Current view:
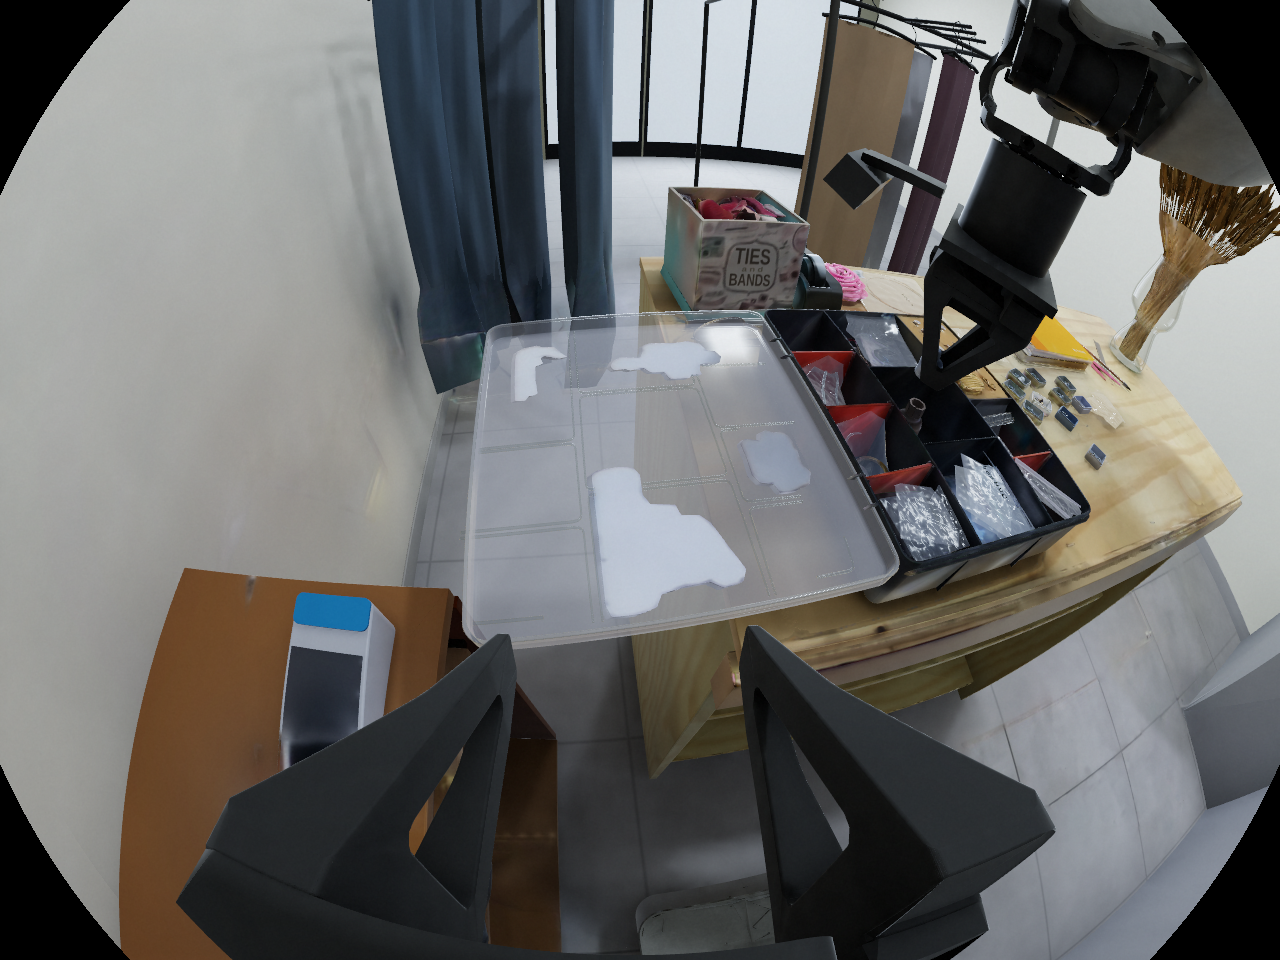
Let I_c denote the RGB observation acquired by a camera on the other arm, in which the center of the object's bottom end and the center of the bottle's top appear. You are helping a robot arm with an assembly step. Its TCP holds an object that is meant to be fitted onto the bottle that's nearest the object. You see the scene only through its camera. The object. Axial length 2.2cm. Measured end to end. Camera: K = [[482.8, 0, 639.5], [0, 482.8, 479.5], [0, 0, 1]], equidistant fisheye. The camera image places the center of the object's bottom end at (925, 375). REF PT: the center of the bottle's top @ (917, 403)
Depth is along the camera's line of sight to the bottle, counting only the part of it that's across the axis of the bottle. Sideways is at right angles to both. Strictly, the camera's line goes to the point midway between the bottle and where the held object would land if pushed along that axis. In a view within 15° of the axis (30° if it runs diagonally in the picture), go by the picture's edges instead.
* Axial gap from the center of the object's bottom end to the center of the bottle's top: 2.2 cm
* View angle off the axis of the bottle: 58 degrees
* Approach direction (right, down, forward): [-0.03, 0.64, 0.77]
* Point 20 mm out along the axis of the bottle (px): (929, 381)
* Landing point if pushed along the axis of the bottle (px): (913, 400)
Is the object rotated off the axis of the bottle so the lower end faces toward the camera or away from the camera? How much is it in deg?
Away, 4 degrees
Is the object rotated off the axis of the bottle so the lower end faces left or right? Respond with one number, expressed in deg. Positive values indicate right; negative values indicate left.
+1
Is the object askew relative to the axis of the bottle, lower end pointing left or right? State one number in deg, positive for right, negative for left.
+1
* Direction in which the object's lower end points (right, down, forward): [0.02, 0.60, 0.80]
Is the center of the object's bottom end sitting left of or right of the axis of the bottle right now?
Left
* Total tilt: 4 degrees
